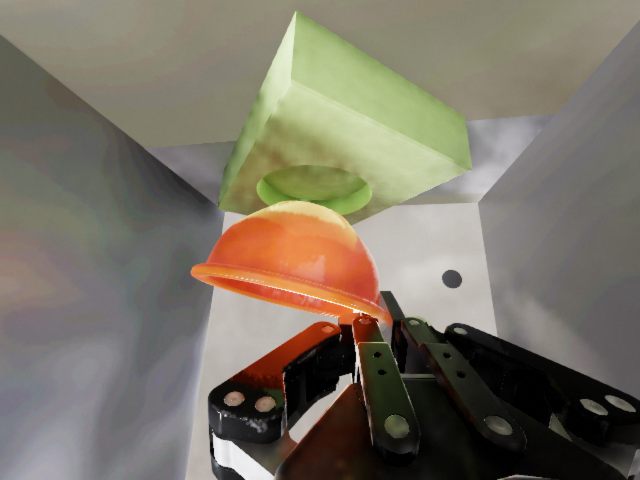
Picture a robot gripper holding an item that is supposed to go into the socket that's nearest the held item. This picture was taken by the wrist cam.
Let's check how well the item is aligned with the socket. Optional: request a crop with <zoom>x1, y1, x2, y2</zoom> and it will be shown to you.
<zoom>180, 20, 480, 320</zoom>
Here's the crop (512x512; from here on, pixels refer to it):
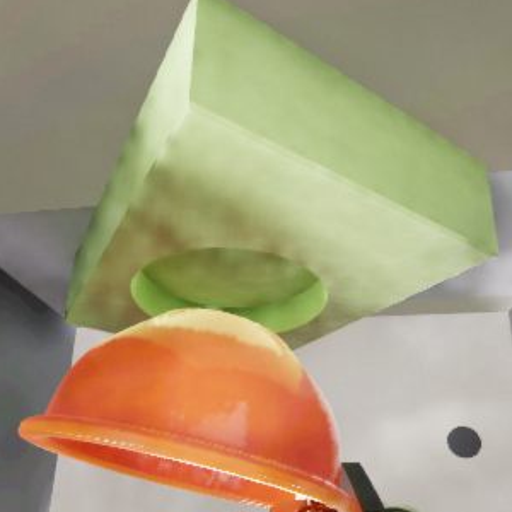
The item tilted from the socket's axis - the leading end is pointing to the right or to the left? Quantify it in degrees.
Right, 11°
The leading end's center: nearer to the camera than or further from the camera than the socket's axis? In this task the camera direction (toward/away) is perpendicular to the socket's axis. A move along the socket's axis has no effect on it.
Nearer
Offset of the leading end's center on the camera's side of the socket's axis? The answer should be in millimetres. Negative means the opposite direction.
+15.3
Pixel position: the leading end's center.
(223, 340)
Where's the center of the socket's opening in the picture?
(229, 301)
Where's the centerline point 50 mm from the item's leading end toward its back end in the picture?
(188, 474)
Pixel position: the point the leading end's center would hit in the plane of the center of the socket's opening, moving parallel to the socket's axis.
(225, 283)
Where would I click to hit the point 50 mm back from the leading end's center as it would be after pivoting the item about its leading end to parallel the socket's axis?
(216, 478)
